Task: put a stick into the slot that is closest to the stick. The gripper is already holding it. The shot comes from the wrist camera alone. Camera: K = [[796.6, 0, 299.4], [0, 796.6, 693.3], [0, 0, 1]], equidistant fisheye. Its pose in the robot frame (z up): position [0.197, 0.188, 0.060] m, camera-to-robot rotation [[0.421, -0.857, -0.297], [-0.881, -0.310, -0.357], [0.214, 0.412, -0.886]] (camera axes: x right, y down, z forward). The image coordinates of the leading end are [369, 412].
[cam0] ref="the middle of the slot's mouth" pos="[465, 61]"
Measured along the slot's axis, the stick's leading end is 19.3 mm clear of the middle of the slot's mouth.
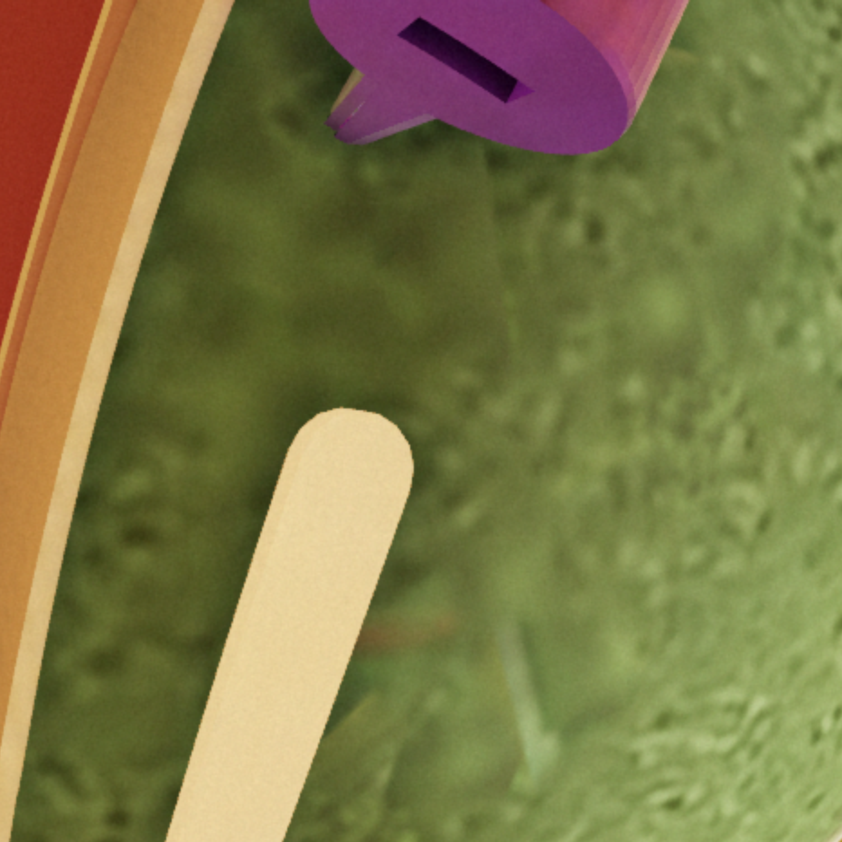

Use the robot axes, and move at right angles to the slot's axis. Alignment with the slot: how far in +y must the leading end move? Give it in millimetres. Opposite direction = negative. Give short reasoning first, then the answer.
Move right ≈ -3.5 mm, along [0.00, -0.97, 0.26]
Move away from the camera ≈ 0.7 mm, along [0.00, -0.26, -0.97]
y: -3.5 × -0.97 + 0.7 × -0.26 = 3.2 mm
Answer: 3.2
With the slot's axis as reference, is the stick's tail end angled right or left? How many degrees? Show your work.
Leading end at [369, 412]
20 mm back along its center line: [242, 784]
If it were straight, that would be at [202, 767]
The difference has a component of 43.4 px right
At about 18.9 px/mm, that's 43.4 / 18.9 = 2.3 mm
Its tail end leans asin(2.3 / 20) = 7° that way, so its leading end points left
Answer: 7° right
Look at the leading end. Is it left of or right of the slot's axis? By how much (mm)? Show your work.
Leading end at [369, 412], slot at [465, 61]
Gap along the axis ≈ 19.3 mm
Pushed straight in, it lands at [532, 87]
Its miss has a component of 71.4 px right
Scale that way ≈ 20.18 px/mm
Offset = 71.4 / 20.18 = 3.5 mm
Answer: 3.5 mm right
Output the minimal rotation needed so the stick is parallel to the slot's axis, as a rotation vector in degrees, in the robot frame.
[0, -2, -6]
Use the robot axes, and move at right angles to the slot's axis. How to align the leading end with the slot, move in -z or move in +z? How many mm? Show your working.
Move right ≈ -3.5 mm, along [0.00, -0.97, 0.26]
Move away from the camera ≈ 0.7 mm, along [0.00, -0.26, -0.97]
z: -3.5 × 0.26 + 0.7 × -0.97 = -1.6 mm
Answer: 1.6 mm -z
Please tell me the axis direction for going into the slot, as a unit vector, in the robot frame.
[1.00, 0.00, 0.00]
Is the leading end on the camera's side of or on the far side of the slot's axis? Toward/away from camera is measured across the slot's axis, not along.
Camera's side
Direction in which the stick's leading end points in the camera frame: [0.31, -0.90, -0.30]
